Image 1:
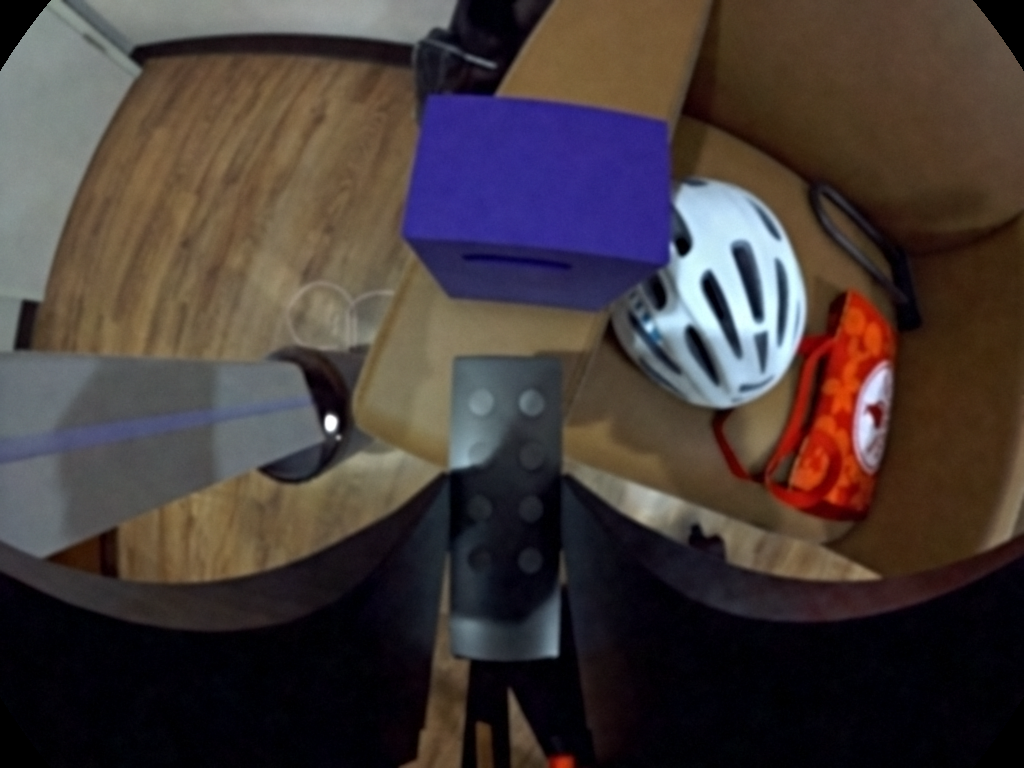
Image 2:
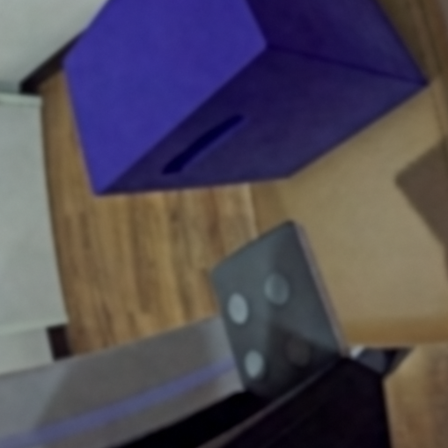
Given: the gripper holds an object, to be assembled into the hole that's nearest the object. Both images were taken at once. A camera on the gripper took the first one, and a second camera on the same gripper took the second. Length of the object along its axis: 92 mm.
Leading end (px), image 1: (507, 358)
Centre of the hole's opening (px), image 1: (516, 261)
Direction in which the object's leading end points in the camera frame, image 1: [0.01, -0.98, 0.18]
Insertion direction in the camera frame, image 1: [0.09, -1.00, -0.02]
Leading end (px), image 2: (251, 247)
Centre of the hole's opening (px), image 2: (200, 147)
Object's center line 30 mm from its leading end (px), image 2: (288, 360)
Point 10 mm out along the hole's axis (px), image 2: (213, 182)
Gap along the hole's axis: 28.6 mm
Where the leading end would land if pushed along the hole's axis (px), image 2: (212, 147)
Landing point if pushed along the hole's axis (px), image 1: (516, 265)
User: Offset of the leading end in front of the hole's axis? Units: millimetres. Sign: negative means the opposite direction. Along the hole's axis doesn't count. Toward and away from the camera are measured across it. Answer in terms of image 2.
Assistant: -3.1
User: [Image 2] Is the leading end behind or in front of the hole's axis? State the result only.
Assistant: Behind
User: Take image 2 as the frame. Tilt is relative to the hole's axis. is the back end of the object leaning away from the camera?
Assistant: no
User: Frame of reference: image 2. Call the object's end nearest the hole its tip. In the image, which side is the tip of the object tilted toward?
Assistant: Right
